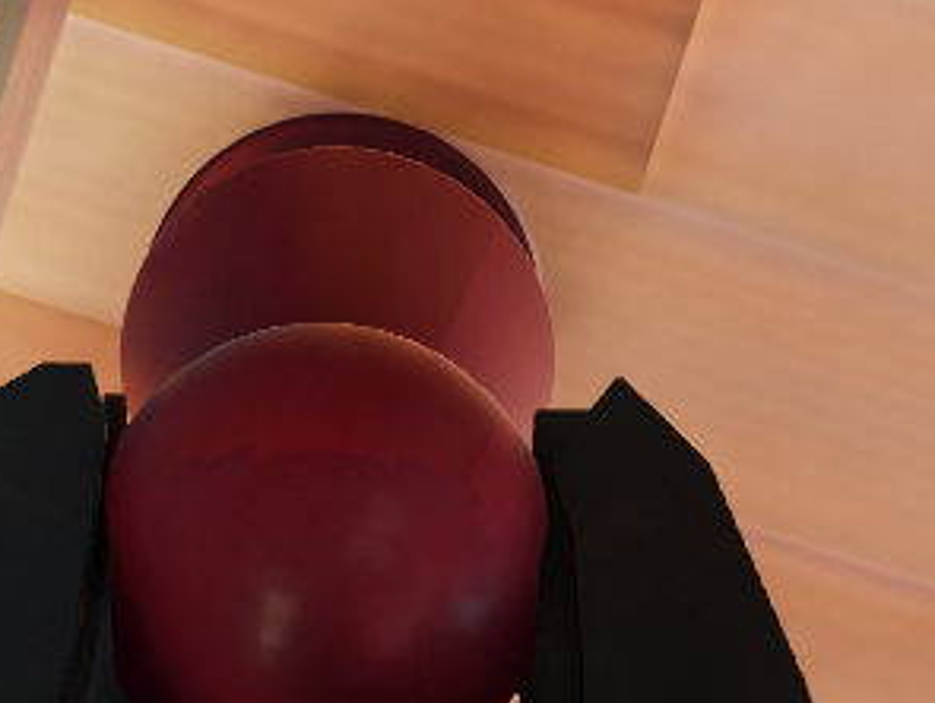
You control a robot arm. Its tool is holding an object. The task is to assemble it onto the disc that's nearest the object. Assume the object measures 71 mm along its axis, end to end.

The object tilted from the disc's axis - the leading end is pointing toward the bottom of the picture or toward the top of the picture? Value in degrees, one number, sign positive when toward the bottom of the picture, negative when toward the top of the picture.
-9
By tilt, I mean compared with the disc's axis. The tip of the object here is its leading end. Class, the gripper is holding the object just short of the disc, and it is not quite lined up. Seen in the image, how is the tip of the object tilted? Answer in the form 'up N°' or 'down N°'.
up 9°
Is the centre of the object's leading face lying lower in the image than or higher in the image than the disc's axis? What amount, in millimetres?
2.6 mm lower
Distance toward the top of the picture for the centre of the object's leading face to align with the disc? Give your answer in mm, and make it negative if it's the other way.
2.6
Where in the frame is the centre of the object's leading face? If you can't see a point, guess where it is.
(337, 358)
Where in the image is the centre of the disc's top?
(339, 314)
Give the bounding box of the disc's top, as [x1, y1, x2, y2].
[138, 112, 541, 513]
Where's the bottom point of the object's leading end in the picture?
(337, 563)
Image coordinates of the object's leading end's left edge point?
(121, 358)
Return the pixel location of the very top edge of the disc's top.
(339, 110)
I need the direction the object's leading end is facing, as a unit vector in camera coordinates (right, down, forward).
[0.02, -0.23, 0.97]
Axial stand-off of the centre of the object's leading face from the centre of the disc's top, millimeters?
Can't tell exactly from nearly end-on: about 10 to 33 mm. A side view would settle it.
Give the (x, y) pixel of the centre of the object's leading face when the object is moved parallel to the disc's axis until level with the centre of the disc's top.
(339, 340)
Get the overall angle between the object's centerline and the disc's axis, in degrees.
9
